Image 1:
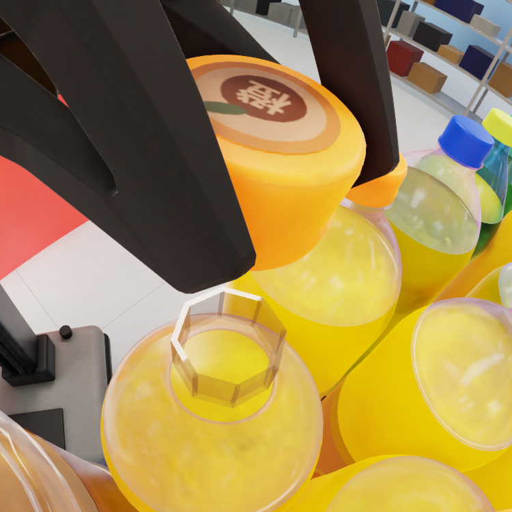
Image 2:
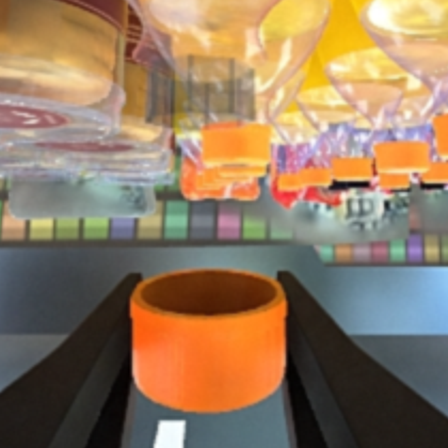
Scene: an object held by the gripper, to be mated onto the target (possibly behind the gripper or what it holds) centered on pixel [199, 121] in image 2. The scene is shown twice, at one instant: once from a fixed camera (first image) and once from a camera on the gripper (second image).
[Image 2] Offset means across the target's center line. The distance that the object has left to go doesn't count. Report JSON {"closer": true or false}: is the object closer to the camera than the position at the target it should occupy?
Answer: {"closer": true}
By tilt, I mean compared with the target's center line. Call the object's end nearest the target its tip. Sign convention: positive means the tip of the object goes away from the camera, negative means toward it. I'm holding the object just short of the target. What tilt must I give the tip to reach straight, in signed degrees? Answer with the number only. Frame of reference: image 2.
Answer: 8
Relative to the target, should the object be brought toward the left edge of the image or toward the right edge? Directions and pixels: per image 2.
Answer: It should be brought toward the left edge.
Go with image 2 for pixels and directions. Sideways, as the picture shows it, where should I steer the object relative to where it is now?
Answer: Further left
